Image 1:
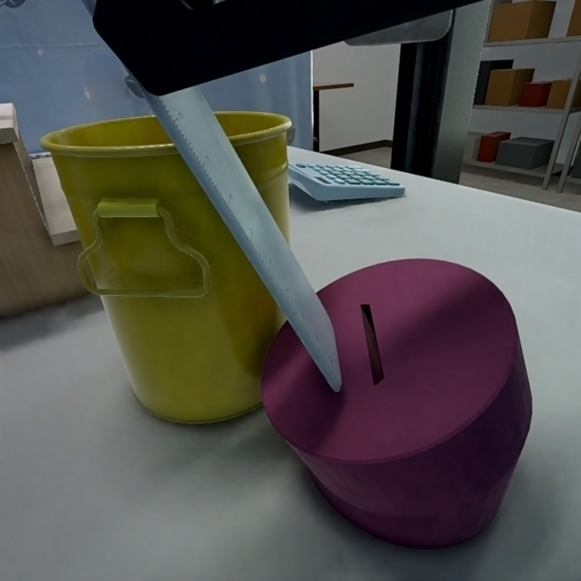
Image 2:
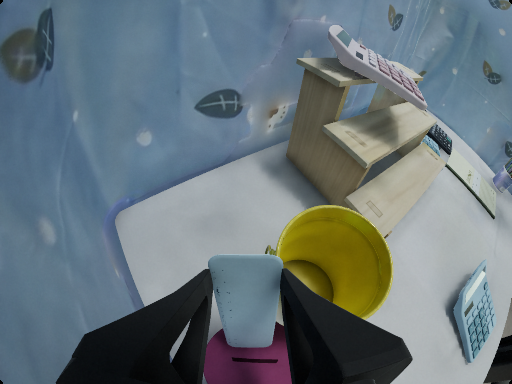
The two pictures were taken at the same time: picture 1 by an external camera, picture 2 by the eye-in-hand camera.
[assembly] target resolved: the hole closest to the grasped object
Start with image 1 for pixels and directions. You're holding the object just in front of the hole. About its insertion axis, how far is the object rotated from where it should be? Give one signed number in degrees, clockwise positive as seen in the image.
-3.6°
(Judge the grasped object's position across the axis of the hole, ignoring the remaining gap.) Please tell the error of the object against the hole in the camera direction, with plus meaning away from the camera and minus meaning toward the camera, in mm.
-1.2 mm
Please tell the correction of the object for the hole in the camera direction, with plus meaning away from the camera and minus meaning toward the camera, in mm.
+1.2 mm
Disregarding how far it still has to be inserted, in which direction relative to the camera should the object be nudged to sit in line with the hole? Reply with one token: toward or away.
away
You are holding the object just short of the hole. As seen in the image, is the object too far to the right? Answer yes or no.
No
